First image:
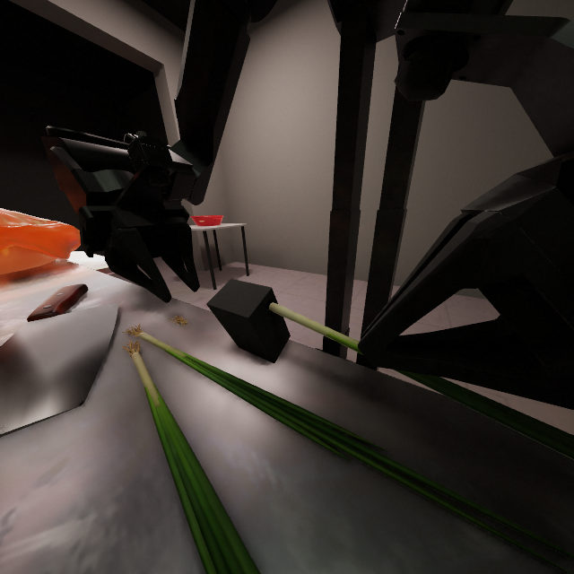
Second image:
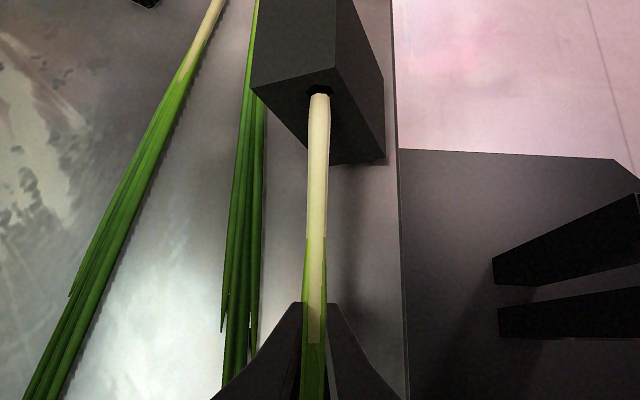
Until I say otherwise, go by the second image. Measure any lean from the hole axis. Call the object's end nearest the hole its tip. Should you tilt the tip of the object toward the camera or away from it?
away
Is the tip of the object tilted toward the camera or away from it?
toward
